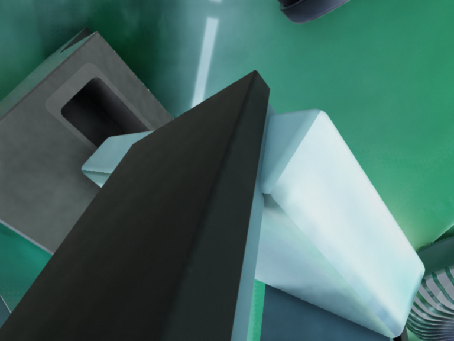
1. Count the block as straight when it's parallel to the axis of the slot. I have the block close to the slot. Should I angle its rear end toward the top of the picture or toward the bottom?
Bottom
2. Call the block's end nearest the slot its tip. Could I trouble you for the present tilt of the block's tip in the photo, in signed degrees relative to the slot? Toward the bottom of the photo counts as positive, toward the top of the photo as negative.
+5°
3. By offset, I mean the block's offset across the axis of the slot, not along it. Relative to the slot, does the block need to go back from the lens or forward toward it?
Forward toward the lens, 9 mm.
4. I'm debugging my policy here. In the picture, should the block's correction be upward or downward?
Upward
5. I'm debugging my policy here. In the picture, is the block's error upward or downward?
Downward
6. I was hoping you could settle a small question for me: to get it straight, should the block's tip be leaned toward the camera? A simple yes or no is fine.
Yes
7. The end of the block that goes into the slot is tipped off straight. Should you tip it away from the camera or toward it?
toward
